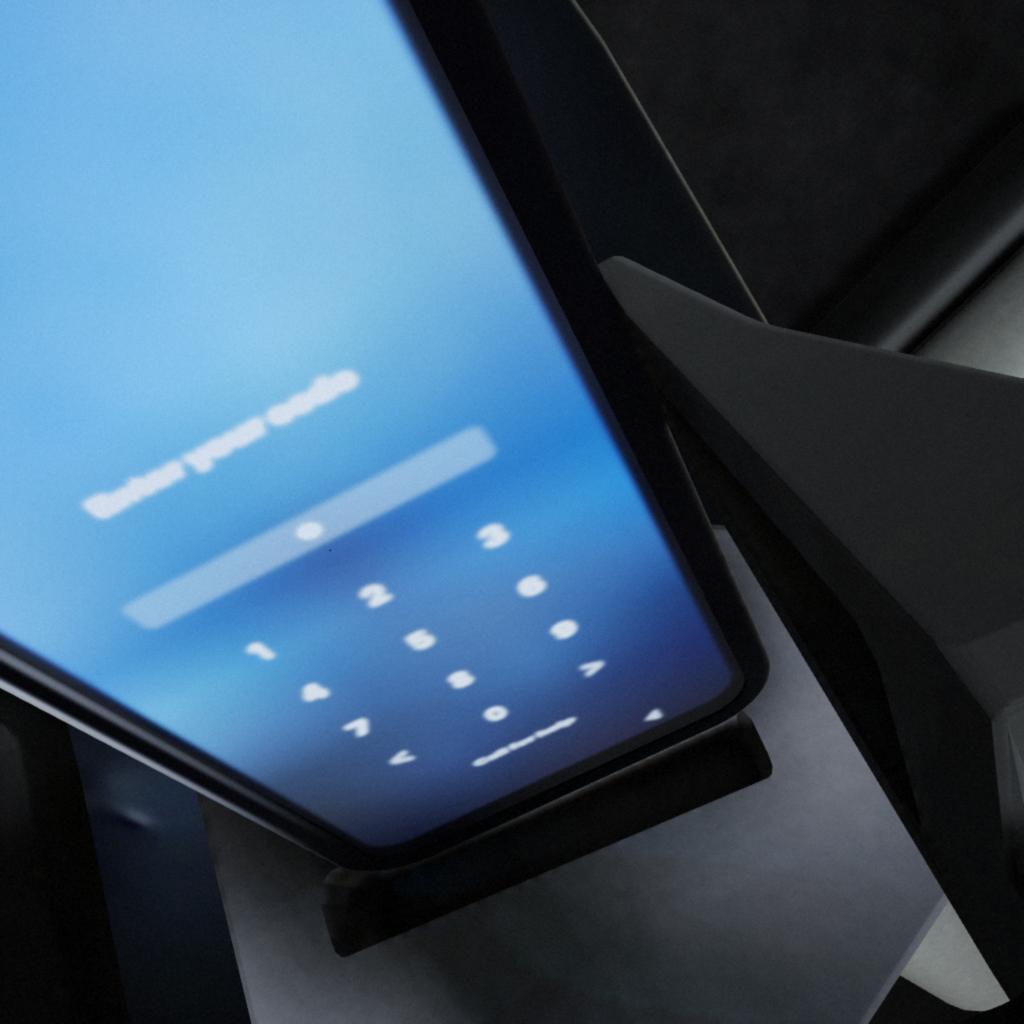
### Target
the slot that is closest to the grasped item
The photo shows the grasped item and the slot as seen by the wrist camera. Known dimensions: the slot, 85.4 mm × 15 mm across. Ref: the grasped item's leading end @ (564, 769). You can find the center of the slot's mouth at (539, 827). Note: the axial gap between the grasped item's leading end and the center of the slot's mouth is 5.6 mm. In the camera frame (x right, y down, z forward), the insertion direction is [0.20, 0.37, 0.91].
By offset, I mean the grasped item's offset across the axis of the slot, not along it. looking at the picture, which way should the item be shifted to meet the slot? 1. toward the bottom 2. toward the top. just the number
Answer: 1
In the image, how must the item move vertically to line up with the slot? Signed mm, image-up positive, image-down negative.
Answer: -9 mm
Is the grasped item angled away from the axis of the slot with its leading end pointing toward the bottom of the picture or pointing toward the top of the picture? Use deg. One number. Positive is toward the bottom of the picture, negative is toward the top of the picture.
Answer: 11
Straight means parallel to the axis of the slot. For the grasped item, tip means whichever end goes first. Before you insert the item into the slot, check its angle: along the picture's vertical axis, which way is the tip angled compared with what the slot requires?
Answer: Down
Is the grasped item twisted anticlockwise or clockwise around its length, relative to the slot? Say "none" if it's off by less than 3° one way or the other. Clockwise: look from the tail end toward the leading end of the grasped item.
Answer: none
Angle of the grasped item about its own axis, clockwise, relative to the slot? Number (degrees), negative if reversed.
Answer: 0
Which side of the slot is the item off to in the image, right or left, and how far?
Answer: Right, 6 mm
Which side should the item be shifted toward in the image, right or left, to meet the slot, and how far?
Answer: Left, 6 mm
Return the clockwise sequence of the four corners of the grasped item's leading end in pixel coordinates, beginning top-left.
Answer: (395, 820), (724, 666), (747, 714), (406, 871)
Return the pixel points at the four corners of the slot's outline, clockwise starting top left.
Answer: (313, 878), (740, 695), (777, 773), (336, 961)
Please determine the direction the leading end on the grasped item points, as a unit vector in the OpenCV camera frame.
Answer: [0.37, 0.52, 0.77]
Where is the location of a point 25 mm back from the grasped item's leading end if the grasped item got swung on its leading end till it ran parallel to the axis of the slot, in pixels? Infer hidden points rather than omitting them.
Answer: (539, 746)
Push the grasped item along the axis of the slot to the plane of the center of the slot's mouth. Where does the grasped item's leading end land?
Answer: (569, 774)
